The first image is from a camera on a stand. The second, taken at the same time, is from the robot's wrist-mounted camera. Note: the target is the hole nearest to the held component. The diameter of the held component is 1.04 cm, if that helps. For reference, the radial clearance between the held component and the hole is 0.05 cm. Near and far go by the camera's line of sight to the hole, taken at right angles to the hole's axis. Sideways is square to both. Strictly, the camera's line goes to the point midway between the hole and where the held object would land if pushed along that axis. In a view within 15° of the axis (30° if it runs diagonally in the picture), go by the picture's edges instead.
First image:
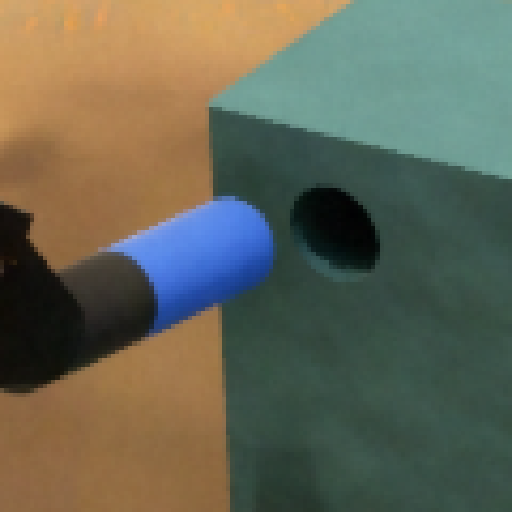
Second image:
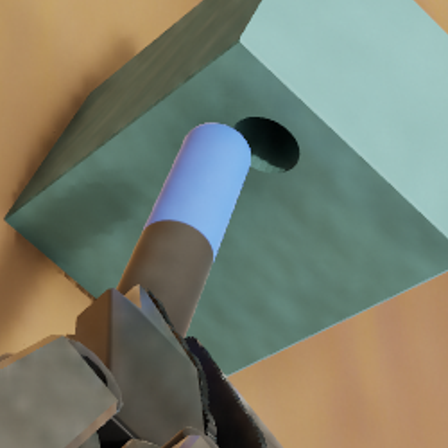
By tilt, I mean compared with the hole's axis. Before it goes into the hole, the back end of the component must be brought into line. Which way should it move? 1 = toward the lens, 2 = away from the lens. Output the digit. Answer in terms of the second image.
2

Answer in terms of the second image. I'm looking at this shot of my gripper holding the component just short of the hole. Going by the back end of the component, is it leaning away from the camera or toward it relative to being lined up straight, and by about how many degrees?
Toward the camera, 9°

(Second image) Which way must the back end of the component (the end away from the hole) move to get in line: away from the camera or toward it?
Away from the camera

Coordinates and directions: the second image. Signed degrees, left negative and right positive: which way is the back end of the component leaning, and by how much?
+4°

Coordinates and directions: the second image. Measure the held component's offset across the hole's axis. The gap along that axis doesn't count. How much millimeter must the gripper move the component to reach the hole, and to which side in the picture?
6.0 mm to the right

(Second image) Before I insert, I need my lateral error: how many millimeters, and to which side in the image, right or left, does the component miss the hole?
6.0 mm, left

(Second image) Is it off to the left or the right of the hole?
left

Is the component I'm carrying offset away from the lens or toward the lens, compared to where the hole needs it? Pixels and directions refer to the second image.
It's offset toward the lens.

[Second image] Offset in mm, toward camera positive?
3.4 mm

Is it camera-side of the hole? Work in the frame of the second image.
Yes.
